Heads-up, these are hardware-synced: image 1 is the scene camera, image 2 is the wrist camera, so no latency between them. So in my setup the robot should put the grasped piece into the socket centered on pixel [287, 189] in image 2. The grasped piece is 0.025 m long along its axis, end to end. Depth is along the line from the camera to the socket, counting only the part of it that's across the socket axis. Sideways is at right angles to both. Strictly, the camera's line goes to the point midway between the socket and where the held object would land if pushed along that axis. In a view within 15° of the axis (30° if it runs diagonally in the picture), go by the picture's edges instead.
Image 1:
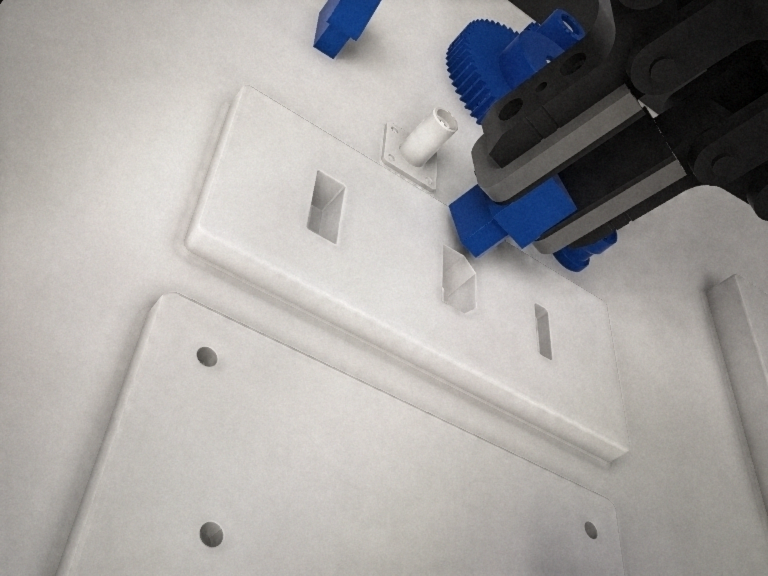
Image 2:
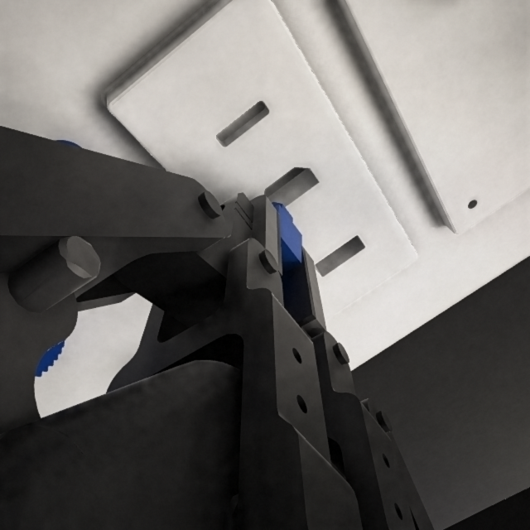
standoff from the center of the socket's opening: 4 mm
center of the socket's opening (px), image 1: [459, 280]
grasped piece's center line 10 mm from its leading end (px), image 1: [497, 209]
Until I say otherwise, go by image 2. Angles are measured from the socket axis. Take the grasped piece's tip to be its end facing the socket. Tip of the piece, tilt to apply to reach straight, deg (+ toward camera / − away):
13°
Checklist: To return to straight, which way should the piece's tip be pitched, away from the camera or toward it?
The tip should be pitched 13° toward the camera.
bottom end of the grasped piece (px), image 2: [264, 221]
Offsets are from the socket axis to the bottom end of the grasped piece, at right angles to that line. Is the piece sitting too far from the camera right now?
Yes
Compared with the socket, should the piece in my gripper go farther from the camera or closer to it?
It should go closer to the camera.
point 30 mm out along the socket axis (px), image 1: [549, 205]
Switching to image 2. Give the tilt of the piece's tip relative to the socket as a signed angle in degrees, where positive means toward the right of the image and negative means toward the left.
+16°
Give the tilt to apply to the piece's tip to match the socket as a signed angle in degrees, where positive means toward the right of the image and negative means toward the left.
-16°
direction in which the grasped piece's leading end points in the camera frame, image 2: [0.08, -0.55, 0.83]
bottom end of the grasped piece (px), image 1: [464, 233]
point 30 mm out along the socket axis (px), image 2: [321, 241]
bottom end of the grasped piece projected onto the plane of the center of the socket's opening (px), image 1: [454, 242]
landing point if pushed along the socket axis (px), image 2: [261, 214]
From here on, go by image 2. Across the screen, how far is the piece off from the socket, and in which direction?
11 mm to the left
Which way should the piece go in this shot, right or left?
It should go right.
